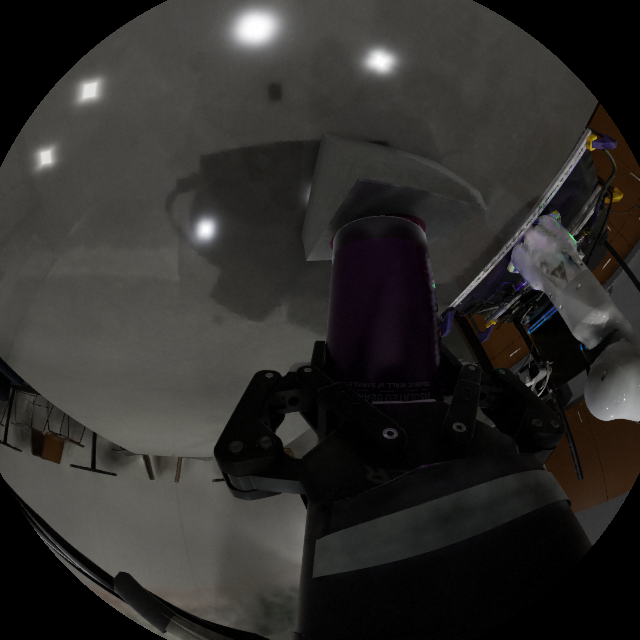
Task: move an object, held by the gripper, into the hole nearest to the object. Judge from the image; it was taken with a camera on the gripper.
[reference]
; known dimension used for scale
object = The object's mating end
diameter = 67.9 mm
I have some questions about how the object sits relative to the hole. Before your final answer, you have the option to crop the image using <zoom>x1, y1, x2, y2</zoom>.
<zoom>210, 140, 530, 460</zoom>
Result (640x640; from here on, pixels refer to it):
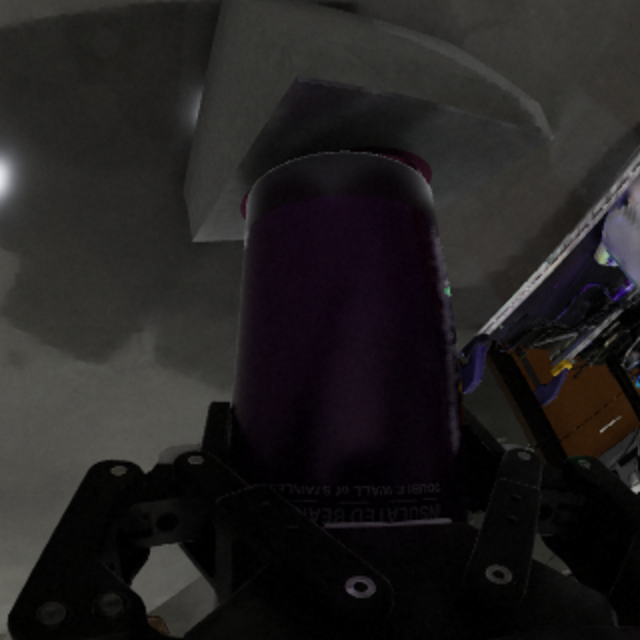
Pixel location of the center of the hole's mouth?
[337, 196]
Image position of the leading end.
[339, 201]
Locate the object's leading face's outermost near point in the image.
[328, 149]
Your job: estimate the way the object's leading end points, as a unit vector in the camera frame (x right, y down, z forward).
[0.04, -0.98, 0.19]
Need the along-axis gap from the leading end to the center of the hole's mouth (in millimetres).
10.5 mm
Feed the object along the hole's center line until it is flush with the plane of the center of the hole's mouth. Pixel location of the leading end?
[333, 175]
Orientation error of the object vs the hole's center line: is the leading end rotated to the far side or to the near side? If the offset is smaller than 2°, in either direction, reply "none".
far side
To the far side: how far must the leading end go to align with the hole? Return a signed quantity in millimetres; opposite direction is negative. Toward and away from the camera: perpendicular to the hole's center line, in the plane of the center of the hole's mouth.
20.2
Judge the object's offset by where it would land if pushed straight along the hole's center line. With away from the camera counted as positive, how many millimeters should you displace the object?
20.2 mm
